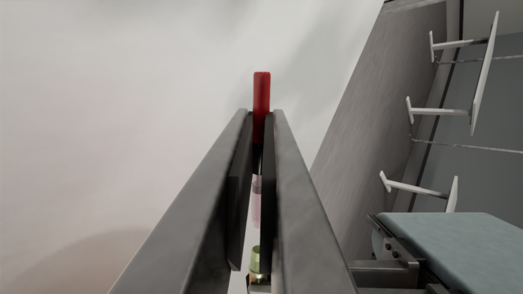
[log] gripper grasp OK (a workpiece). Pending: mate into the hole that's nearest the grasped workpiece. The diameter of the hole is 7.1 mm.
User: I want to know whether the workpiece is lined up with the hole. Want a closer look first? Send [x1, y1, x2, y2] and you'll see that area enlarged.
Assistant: [200, 144, 350, 294]
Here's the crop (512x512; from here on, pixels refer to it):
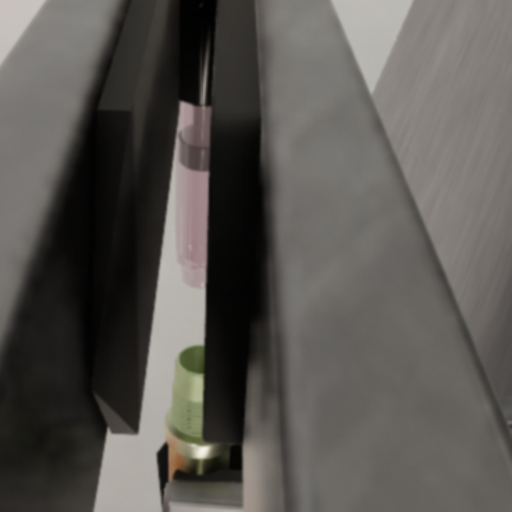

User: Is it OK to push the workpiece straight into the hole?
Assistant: Not yet. Tilt the workpiece's back end 13° farther from the camera, pivoting on its leading end. Move the workpiece 0.6 mm right and 6.0 mm farther from the camera. Then push it straight in.

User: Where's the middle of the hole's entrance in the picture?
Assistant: (201, 359)

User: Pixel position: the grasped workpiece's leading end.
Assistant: (200, 274)

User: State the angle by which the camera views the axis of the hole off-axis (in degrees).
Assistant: 56°

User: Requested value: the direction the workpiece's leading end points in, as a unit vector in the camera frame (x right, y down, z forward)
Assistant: [-0.02, 0.93, 0.38]

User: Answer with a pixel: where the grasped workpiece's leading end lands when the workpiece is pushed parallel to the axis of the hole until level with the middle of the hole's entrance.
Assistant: (196, 384)
